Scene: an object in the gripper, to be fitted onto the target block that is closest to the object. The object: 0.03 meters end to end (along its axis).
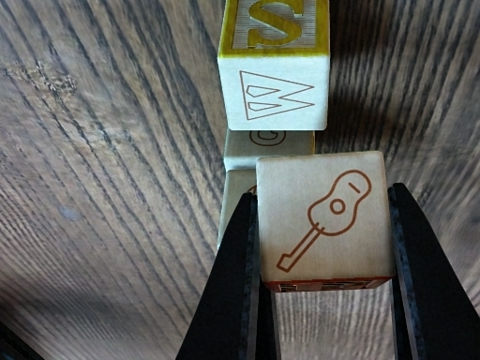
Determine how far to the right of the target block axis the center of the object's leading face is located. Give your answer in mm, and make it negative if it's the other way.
11.8
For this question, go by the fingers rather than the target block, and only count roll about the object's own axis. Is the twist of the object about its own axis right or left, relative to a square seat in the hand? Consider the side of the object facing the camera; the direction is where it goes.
right
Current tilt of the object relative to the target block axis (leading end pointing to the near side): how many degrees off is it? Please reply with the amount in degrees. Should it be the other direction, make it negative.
20.0
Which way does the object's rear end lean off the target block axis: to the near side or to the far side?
far side
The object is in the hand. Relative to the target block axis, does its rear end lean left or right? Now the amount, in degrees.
right, 5.3 degrees
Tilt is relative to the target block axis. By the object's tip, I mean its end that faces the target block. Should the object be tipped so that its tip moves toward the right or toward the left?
Its tip should move toward the right.
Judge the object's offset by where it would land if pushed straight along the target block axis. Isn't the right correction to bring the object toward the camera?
Yes
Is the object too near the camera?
No
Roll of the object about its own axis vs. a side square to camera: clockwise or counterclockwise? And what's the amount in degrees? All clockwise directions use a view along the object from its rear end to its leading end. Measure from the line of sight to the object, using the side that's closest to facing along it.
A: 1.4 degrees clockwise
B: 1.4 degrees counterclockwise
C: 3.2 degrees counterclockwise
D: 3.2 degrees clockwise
D
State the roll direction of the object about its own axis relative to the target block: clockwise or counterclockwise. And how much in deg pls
clockwise, 0.3 degrees
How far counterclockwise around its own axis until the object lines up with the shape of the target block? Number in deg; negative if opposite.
0.3
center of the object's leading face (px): (316, 170)
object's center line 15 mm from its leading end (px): (320, 227)
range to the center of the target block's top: 15.7 cm
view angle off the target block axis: 45.8 degrees
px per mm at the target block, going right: 3.5
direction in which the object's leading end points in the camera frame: [-0.03, -0.96, 0.28]
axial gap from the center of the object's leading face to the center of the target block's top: 23.0 mm
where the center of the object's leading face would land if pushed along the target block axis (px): (316, 105)
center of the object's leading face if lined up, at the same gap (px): (270, 162)
